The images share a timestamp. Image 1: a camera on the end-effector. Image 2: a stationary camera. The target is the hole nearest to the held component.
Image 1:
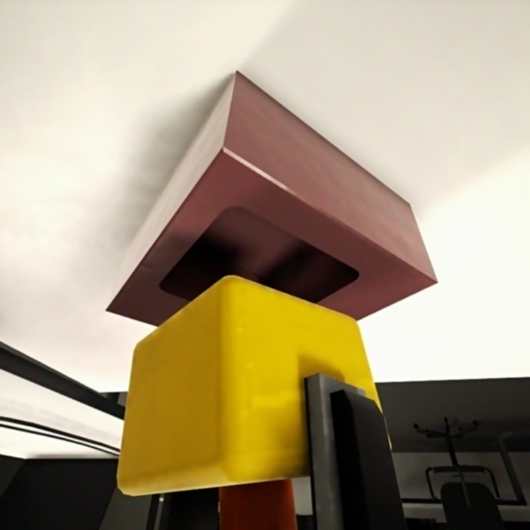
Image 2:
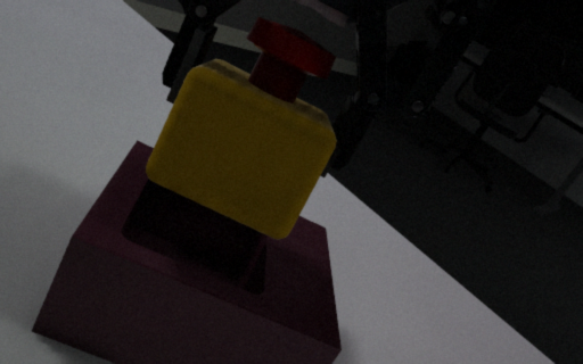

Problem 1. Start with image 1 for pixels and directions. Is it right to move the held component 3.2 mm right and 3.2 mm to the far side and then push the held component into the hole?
No. Swing the held component's back end 7° left and 4° to the near side, pivoting on its leading end. Turn it 5° counterclockwise, as seen from its back end. Then make that move, and guide it straight in.
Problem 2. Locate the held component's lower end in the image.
(245, 327)
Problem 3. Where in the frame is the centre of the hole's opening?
(255, 281)
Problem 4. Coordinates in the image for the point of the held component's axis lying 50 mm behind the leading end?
(254, 464)
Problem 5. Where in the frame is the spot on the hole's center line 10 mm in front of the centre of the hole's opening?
(254, 299)
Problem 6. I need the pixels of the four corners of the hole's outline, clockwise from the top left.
(231, 200), (365, 274), (270, 330), (154, 288)
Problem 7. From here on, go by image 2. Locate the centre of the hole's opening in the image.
(202, 229)
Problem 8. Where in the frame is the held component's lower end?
(221, 192)
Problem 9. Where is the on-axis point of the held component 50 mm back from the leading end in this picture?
(266, 101)
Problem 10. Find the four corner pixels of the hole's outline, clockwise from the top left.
(151, 172), (267, 225), (263, 298), (117, 235)
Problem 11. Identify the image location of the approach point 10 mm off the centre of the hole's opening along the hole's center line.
(210, 214)
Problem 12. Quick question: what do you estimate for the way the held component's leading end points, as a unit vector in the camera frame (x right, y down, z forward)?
[-0.45, 0.86, 0.23]
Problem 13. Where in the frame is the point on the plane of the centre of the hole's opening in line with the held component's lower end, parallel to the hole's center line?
(200, 233)
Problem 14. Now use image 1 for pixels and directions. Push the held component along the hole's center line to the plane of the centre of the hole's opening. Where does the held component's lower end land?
(249, 277)
